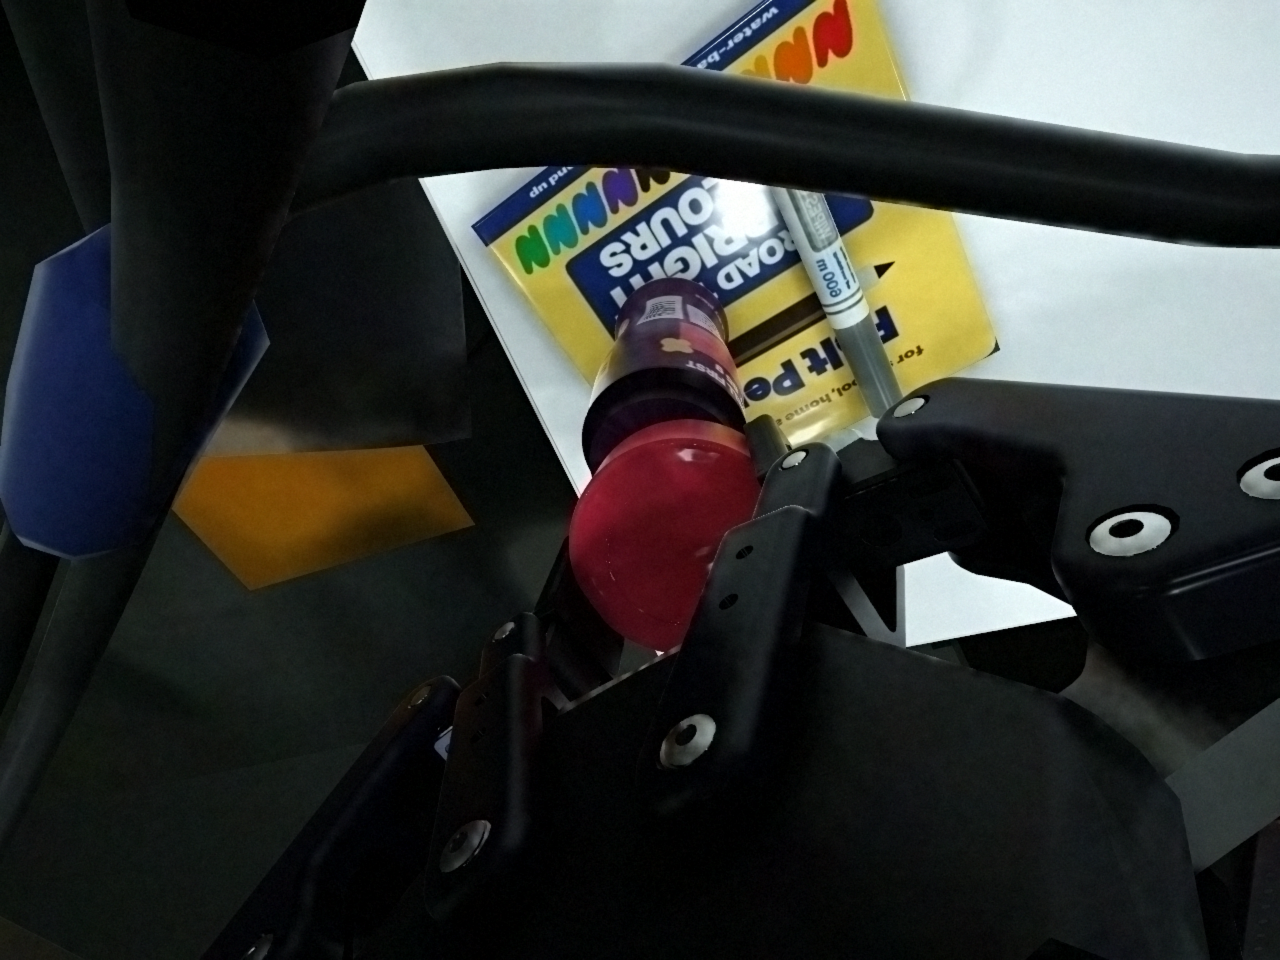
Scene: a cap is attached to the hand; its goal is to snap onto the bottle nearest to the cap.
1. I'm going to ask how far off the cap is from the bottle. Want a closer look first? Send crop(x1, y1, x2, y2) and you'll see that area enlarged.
crop(480, 240, 860, 620)
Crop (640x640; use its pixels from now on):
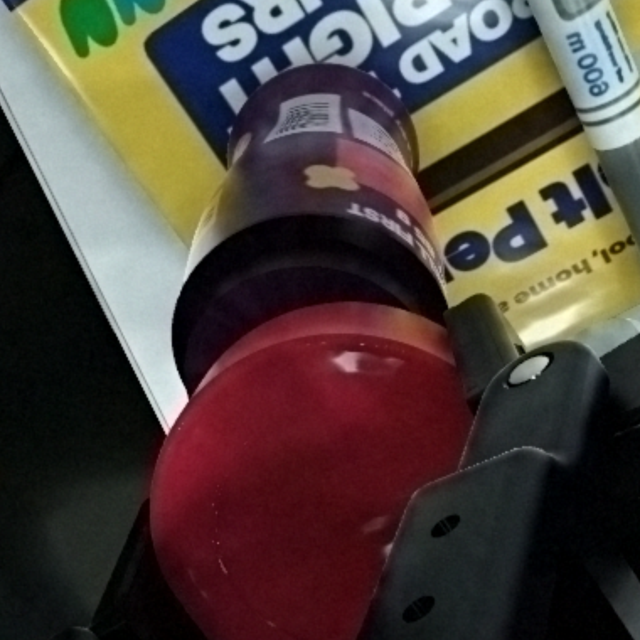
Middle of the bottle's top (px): (308, 380)
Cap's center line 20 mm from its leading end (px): (342, 528)
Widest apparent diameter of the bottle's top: 253 px
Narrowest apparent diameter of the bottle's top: 213 px
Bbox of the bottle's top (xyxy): [183, 265, 435, 480]
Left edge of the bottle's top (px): (182, 376)
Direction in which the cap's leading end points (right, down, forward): [0.12, -0.28, 0.95]
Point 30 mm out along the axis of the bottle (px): (301, 490)
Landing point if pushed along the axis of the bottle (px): (350, 366)
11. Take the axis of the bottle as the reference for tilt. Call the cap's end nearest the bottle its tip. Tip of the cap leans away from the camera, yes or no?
Yes
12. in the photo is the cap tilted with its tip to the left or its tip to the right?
right
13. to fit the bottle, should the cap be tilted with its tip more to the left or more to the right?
left
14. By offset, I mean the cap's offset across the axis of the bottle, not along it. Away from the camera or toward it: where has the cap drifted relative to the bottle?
Toward it
